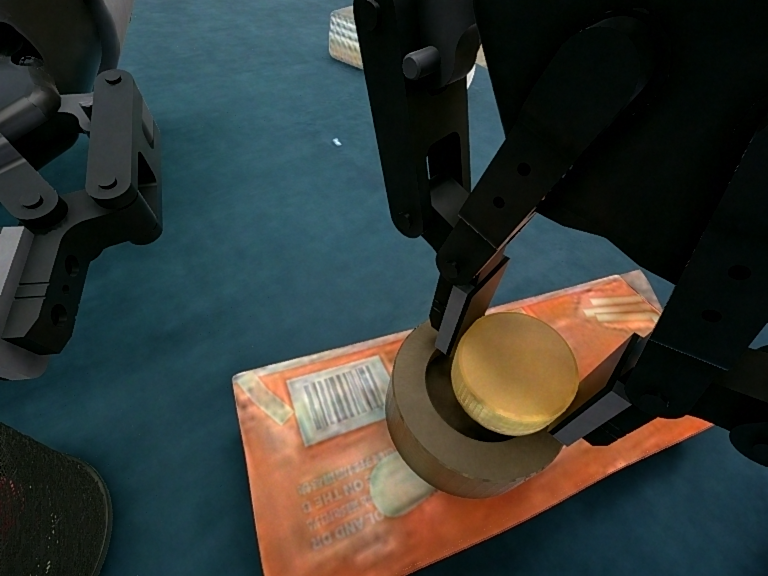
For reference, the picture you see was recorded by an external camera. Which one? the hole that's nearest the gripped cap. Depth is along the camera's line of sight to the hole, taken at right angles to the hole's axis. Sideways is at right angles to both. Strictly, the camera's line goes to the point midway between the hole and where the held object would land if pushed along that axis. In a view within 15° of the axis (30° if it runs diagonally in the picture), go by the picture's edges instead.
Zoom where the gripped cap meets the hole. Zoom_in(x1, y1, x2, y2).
zoom_in(340, 220, 630, 510)
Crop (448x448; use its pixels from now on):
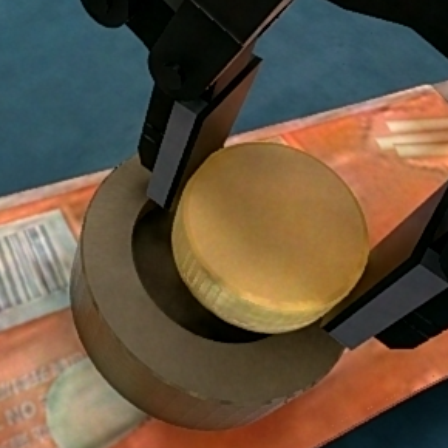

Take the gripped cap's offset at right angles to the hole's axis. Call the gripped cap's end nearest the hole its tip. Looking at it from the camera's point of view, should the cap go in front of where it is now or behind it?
front

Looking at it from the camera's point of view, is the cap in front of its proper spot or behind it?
behind

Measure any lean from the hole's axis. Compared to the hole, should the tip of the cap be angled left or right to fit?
Left.

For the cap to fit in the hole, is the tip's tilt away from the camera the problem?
Yes

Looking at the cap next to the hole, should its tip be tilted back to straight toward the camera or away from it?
Its tip should be tilted back toward the camera.

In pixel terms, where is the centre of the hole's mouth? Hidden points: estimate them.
(217, 253)

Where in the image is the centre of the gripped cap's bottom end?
(255, 246)

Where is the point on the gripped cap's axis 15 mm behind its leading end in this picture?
(272, 221)

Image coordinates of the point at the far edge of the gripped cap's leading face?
(296, 187)

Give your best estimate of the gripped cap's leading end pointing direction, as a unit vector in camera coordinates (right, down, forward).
[0.03, 0.56, 0.83]

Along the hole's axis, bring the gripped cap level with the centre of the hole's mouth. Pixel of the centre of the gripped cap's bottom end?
(251, 251)
